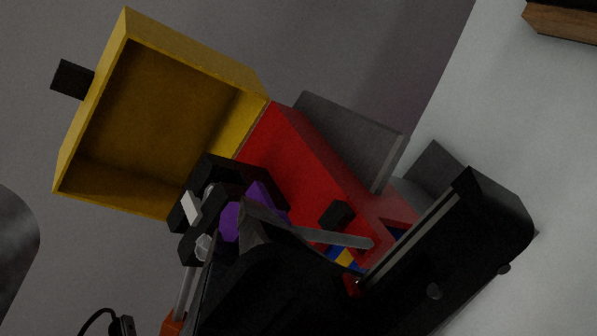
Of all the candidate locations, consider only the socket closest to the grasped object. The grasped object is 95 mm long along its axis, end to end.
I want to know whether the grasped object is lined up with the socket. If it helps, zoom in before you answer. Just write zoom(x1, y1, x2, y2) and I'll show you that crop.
zoom(320, 210, 420, 310)
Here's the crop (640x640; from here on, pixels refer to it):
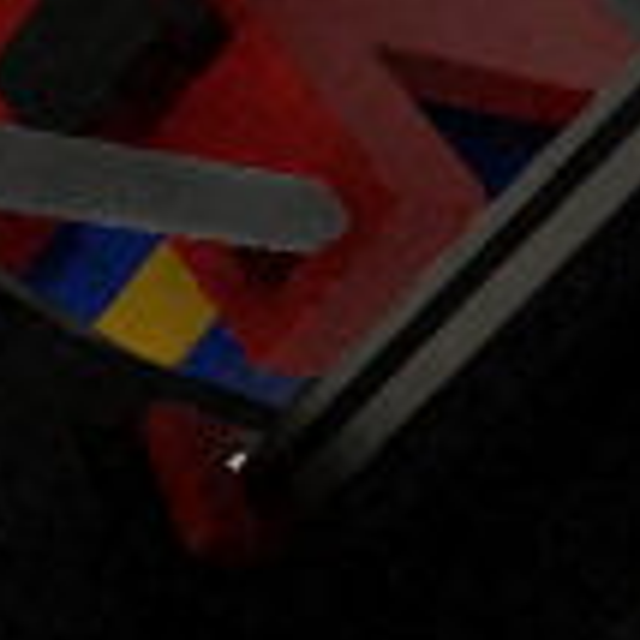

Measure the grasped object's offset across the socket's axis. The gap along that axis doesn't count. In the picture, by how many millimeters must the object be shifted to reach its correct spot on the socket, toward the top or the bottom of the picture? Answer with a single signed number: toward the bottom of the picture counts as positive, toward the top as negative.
+3 mm

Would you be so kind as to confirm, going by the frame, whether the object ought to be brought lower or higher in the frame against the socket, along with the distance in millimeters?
Lower, 3 mm

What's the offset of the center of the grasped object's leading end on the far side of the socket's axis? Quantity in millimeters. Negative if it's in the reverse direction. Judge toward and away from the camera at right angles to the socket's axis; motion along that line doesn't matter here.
-10

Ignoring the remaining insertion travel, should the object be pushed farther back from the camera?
Yes.

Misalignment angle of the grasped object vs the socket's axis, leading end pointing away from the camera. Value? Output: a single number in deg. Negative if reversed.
1.3

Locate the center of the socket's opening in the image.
[252, 243]

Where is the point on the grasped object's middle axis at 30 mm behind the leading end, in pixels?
[106, 184]

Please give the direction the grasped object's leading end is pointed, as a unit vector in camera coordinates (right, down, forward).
[0.71, 0.21, 0.68]

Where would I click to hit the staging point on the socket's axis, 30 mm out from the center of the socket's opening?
[14, 210]

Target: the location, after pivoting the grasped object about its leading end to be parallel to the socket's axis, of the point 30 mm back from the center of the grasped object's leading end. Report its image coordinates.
[100, 186]

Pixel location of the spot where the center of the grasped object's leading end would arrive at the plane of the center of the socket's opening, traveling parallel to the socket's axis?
[348, 222]
